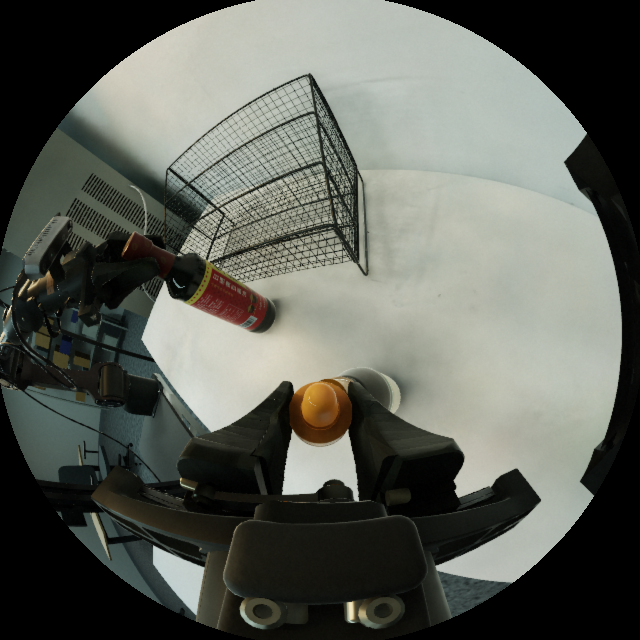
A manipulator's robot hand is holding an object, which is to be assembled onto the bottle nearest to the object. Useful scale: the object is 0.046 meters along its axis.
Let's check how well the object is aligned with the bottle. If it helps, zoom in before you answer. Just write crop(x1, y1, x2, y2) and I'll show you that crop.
crop(210, 320, 370, 480)
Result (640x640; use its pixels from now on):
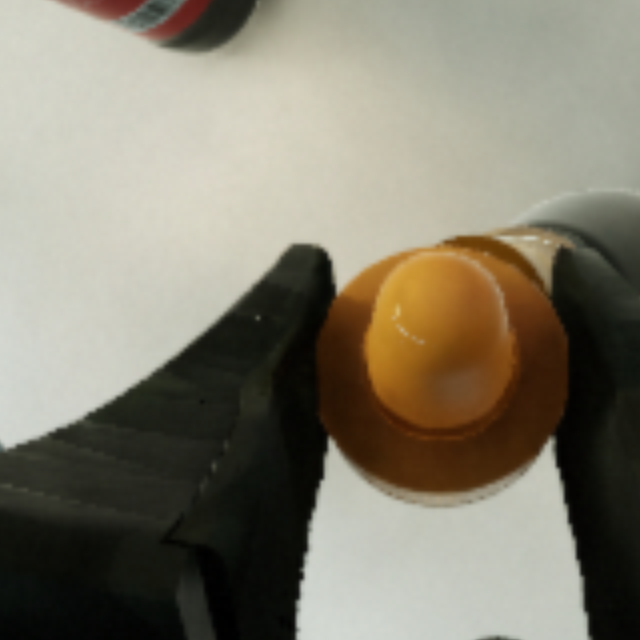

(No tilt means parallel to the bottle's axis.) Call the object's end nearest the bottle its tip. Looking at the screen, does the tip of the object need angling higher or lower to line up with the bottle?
Higher

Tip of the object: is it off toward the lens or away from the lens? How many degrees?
Away from the lens, 27°
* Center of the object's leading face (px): (440, 394)
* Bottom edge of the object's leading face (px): (452, 507)
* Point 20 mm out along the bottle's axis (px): (404, 320)
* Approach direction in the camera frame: [0.43, 0.31, 0.85]
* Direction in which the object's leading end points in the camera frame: [0.00, 0.58, 0.82]
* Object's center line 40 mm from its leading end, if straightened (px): (257, 421)
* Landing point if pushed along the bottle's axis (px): (475, 388)
